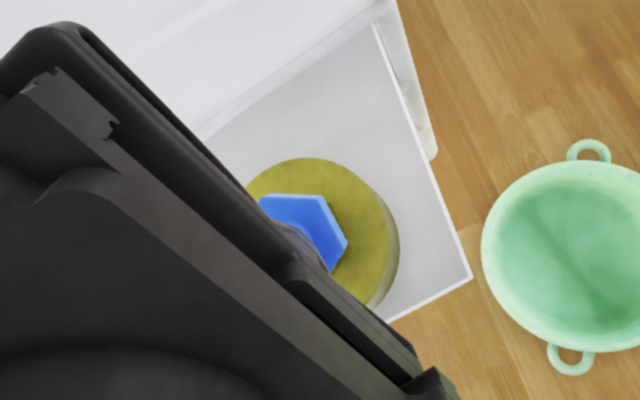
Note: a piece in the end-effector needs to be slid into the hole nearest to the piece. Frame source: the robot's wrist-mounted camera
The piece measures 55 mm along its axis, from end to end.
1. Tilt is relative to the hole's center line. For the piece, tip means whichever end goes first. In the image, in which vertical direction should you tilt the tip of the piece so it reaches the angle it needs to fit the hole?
Down
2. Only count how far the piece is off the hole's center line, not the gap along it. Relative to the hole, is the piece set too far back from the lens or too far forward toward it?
Too far forward toward the lens, 5.9 mm.
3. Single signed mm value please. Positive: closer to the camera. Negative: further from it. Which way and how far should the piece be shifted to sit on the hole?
-5.9
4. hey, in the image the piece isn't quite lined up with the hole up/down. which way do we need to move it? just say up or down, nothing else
down
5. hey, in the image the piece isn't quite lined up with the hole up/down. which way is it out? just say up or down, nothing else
up
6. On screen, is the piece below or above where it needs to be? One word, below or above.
above
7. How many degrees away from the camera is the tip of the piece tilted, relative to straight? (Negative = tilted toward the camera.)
13°
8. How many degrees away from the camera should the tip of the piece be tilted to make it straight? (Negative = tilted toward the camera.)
-13°
